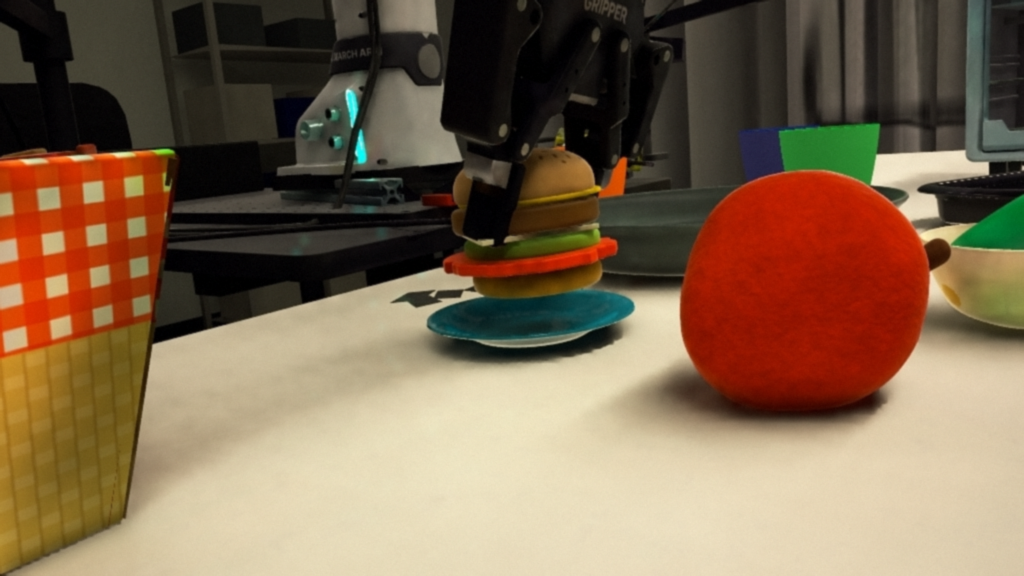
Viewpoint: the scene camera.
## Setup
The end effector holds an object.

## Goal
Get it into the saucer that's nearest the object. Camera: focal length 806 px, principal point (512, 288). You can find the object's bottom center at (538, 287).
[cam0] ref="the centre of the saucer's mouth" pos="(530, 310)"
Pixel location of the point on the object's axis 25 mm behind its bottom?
(533, 235)
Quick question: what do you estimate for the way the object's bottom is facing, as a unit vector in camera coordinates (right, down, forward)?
[0.10, 0.98, 0.16]
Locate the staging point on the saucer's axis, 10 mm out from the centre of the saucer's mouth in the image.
(528, 290)
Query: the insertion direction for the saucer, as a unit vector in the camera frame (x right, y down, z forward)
[0.08, 0.98, 0.19]
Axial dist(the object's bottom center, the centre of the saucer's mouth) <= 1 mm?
no
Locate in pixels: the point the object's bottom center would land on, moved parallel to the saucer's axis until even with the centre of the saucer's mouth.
(540, 309)
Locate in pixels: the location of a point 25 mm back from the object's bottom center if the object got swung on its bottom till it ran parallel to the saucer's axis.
(534, 235)
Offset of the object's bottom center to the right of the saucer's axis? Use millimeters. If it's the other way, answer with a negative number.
4.8
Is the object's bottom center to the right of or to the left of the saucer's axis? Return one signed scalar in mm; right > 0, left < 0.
4.8
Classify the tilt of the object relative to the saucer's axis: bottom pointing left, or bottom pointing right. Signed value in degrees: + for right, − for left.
1
